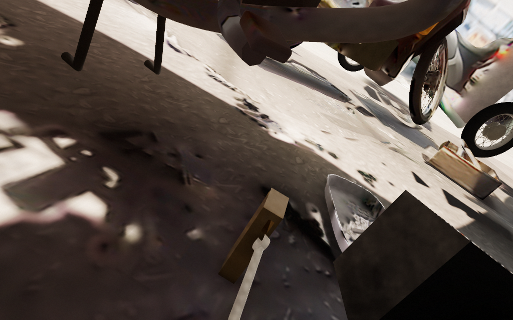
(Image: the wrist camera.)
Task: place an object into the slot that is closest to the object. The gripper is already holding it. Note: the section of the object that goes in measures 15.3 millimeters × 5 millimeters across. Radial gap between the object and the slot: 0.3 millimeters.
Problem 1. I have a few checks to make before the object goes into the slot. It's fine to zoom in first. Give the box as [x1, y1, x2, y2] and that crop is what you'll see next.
[210, 200, 310, 300]
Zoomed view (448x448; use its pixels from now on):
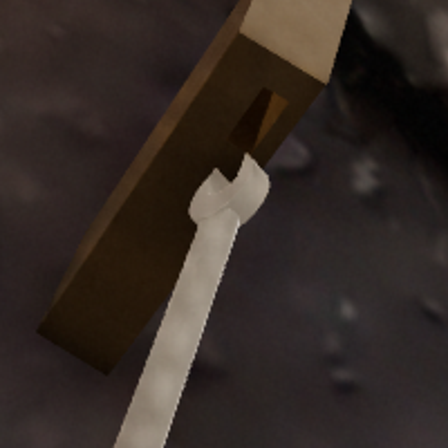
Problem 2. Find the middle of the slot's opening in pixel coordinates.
[257, 121]
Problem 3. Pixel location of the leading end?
[239, 169]
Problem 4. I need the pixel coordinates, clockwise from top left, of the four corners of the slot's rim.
[263, 86], [289, 101], [250, 154], [225, 139]
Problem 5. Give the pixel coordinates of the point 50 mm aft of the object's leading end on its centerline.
[161, 383]
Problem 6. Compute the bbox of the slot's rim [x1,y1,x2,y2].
[225, 86, 289, 154]
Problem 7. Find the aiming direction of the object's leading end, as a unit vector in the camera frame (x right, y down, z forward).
[0.26, -0.39, 0.88]
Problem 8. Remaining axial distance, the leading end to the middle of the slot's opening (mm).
7.2 mm
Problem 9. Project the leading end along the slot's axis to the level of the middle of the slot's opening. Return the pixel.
[247, 144]
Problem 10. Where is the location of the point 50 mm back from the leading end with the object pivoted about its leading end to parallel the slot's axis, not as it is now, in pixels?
[160, 385]
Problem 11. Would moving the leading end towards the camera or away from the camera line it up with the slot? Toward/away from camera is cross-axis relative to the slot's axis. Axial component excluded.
Towards
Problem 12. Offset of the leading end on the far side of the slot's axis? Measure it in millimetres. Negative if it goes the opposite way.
6.3
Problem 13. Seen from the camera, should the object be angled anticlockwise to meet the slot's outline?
Yes
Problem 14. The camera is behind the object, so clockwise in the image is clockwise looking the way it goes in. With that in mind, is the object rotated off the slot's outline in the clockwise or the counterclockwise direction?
It's rotated off in the clockwise direction.
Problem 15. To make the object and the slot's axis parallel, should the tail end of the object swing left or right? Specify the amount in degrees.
0°
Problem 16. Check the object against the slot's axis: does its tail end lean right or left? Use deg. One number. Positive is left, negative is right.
0
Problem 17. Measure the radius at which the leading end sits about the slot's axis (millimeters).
6.3 mm
